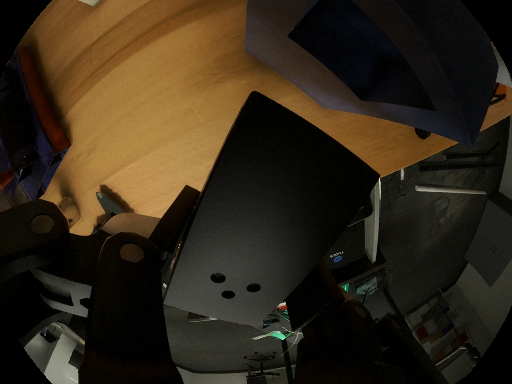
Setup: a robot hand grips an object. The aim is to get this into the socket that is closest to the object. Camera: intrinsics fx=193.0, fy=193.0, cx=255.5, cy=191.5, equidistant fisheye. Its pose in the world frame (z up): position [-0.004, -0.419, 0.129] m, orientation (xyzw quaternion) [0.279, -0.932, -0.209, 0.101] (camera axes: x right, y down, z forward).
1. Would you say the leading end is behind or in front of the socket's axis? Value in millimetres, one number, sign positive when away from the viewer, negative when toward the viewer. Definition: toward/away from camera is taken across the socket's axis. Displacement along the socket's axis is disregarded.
-0.8
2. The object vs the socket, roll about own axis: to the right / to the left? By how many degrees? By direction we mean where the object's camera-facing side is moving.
0°
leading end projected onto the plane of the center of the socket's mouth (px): (354, 59)
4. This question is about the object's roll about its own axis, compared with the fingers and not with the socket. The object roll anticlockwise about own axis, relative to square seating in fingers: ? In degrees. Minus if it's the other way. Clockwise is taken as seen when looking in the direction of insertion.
-1
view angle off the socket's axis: 61°
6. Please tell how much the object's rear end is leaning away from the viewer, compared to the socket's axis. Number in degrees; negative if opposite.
-1
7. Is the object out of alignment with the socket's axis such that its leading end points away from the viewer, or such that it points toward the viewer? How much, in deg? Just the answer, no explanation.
away, 1°
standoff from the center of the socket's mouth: 34.1 mm
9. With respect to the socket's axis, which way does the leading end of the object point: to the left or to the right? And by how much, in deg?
left, 7°
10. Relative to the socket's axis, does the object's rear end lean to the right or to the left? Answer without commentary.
right
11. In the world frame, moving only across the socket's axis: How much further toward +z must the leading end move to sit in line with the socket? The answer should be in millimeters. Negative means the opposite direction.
-0.8
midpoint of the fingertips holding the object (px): (242, 230)
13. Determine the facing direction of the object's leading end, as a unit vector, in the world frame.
[0.10, -0.99, -0.05]
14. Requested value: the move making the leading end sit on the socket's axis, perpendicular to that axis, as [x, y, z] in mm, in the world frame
[-0.2, 0.0, -0.8]
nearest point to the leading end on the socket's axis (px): (303, 127)
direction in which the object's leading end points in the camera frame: [0.47, -0.82, -0.32]
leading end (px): (304, 127)
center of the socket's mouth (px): (353, 60)
